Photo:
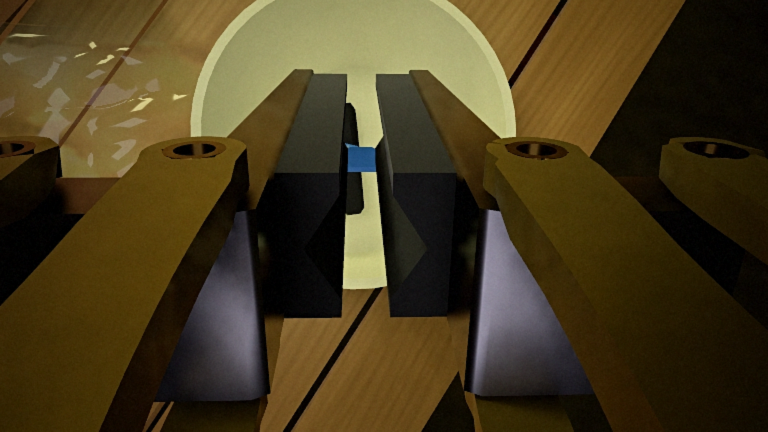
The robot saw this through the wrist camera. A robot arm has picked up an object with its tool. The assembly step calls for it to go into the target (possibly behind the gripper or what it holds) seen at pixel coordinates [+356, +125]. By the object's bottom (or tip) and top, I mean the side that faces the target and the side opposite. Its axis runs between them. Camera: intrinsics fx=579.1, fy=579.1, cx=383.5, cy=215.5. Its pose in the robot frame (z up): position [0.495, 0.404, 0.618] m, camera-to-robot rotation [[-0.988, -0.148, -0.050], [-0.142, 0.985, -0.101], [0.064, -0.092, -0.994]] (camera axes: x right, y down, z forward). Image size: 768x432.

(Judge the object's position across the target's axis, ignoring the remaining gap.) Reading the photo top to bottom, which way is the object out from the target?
Toward the bottom

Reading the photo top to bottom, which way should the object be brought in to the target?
Toward the top

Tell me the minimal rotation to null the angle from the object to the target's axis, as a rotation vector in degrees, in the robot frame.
[-6, -2, 0]

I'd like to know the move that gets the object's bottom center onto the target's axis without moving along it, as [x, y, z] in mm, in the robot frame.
[3.2, -16.3, 0.0]

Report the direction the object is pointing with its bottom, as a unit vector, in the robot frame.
[-0.03, 0.10, -0.99]

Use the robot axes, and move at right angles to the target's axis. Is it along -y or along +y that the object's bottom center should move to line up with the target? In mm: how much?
-y, 16.3 mm

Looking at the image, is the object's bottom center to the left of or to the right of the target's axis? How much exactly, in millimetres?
right, 0.8 mm

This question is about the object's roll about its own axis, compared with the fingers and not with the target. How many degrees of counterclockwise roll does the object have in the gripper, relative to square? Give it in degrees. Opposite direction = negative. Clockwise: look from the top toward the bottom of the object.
0
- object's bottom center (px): (361, 161)
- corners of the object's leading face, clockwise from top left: (344, 150), (378, 151), (378, 172), (344, 171)
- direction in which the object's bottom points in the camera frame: [-0.05, 0.20, 0.98]

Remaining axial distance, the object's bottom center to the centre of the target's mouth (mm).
Unclear when looking along the axis: roughly 22 to 40 mm. A side view would help.
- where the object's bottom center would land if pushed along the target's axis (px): (358, 181)
